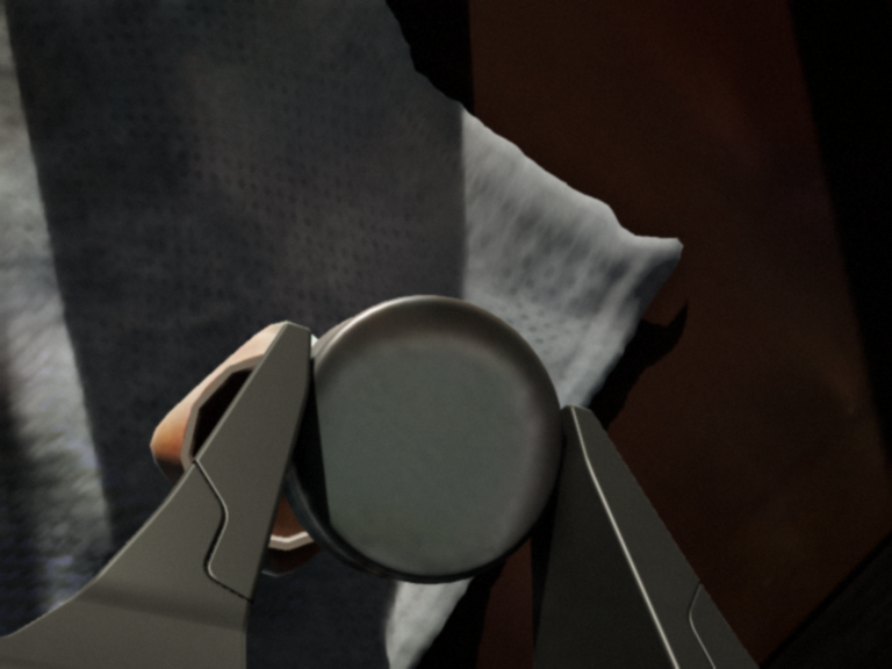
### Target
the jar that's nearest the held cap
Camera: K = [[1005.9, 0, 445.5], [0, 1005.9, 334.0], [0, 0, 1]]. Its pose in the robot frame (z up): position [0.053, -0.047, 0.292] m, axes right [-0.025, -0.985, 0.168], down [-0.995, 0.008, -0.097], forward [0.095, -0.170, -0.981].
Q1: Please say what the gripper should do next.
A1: Swing the held cap's rear end 11 degrees to the left and 3 degrees toward the bottom of the picture, pivoting on its leading end. Shift the held cap 19 mm to the left and 2 mm toward the bottom of the picture. Then push it straight on.
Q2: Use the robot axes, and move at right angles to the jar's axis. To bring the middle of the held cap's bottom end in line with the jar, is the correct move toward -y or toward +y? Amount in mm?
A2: +y, 19 mm
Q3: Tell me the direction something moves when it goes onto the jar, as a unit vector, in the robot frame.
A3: [0.00, 0.00, -1.00]
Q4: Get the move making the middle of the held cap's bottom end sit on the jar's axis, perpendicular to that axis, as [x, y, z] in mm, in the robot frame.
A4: [-1.2, 19.1, 0.0]
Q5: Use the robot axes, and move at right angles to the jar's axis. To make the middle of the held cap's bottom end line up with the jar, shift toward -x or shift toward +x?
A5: -x
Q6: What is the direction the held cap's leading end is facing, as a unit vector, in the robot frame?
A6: [-0.05, 0.18, -0.98]
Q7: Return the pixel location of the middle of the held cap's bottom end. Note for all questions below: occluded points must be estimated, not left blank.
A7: x=409, y=440
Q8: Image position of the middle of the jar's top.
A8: x=282, y=449
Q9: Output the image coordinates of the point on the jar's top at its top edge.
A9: x=284, y=350
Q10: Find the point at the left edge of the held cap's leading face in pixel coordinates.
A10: x=273, y=439
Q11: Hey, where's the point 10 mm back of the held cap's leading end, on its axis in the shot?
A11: x=430, y=437
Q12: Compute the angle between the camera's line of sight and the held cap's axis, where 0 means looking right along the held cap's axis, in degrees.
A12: 18 degrees
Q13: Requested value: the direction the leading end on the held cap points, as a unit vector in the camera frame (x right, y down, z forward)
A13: [-0.35, 0.15, 0.93]
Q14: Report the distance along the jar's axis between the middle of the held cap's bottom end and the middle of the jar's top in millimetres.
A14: Hard to tell from nearly end-on: about 20 to 40 mm. A look from the side would settle it.
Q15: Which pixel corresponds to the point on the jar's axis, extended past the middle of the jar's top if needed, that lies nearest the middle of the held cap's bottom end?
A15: x=284, y=452
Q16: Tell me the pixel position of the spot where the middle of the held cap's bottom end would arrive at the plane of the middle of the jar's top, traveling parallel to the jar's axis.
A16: x=387, y=439
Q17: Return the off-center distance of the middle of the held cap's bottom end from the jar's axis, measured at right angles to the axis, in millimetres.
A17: 19 mm
